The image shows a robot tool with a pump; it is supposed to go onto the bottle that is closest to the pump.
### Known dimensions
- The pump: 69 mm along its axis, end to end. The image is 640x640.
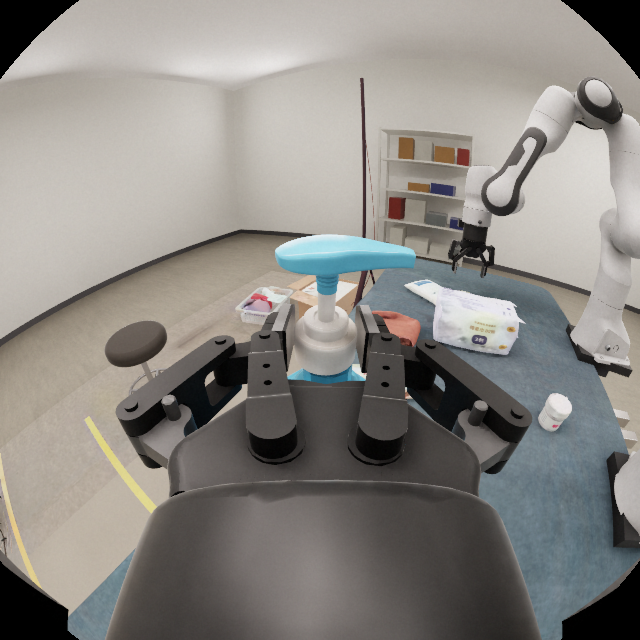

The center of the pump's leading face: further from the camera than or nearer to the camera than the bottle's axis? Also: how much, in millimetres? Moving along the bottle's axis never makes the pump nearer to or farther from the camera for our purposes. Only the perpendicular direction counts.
1 mm further
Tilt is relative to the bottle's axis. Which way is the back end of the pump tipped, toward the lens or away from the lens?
Toward the lens
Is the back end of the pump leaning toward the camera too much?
Yes
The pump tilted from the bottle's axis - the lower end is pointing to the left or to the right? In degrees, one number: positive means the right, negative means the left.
-1.4
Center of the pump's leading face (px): (324, 352)
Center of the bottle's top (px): (327, 362)
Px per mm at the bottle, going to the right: 1.7
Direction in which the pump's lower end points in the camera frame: [-0.01, 0.79, 0.61]
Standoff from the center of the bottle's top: 7 mm
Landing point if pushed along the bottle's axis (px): (324, 361)
